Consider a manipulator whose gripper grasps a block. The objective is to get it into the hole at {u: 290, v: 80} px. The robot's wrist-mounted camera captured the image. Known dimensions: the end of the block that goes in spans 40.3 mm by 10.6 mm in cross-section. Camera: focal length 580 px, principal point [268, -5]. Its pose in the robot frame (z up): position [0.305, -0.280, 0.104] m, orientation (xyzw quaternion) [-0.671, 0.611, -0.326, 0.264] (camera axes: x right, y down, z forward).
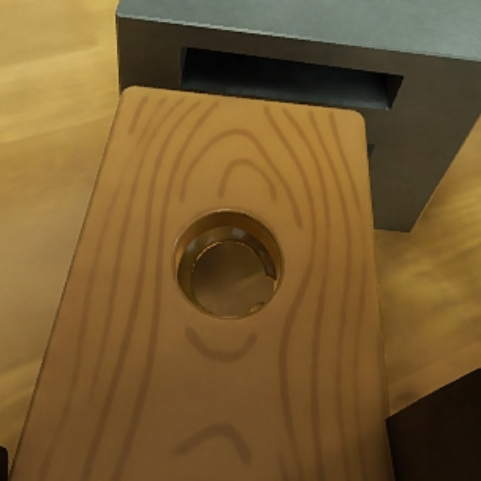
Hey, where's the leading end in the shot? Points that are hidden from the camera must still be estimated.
[242, 108]
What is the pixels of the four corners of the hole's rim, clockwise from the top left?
[181, 46], [405, 73], [389, 112], [179, 87]
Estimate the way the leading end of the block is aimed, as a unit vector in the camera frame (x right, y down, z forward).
[0.05, -0.69, 0.72]
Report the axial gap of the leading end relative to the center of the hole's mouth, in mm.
9
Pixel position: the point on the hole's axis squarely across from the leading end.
[289, 118]
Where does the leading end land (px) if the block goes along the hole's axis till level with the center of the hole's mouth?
[246, 70]
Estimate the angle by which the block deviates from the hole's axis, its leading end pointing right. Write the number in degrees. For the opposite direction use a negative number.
0.6
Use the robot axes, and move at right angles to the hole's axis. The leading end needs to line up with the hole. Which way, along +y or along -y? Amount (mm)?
8 mm -y
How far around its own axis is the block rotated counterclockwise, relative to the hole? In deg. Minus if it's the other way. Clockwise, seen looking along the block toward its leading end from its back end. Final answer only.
2.6
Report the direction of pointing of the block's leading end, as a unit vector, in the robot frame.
[1.00, -0.01, 0.06]
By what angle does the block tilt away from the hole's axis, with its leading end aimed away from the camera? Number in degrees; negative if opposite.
-3.3
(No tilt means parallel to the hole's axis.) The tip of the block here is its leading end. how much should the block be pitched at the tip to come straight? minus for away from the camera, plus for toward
-3.3°
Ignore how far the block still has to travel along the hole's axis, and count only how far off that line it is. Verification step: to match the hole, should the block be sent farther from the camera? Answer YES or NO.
YES
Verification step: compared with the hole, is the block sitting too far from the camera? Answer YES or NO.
NO
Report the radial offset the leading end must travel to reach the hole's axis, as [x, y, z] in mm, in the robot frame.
[0.0, -8.4, -1.5]
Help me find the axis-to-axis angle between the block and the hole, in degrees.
3.4
